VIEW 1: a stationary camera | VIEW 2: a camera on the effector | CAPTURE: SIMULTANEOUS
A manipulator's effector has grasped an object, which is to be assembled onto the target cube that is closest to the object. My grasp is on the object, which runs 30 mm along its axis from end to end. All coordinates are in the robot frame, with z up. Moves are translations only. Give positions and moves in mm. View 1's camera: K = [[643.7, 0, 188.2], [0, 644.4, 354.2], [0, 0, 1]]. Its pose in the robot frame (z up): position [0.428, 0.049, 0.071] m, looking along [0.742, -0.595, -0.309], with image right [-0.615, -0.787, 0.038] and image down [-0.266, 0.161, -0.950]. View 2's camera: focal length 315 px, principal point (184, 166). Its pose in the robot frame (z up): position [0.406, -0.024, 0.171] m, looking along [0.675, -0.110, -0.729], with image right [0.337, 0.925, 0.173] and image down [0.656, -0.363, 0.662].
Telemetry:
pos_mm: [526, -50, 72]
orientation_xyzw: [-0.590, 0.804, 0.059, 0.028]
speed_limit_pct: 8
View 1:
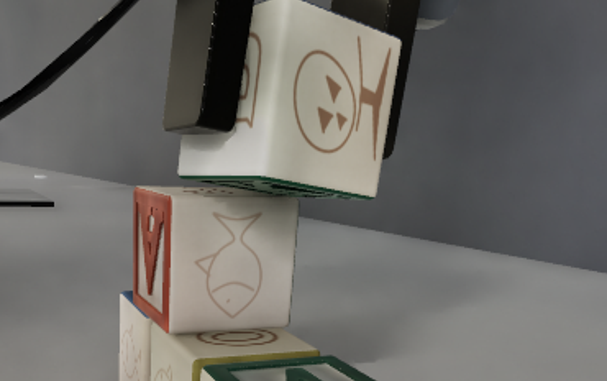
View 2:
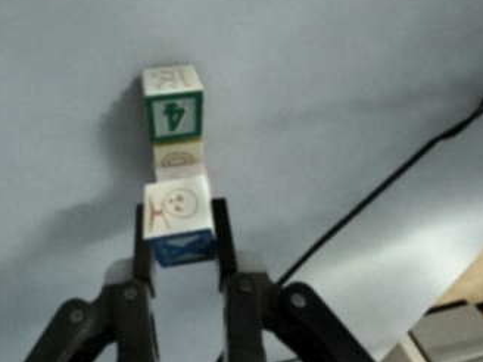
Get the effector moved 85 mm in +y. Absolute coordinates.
[526, 35, 72]
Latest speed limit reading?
8%
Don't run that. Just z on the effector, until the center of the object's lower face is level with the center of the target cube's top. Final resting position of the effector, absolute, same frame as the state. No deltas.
[526, -50, 39]
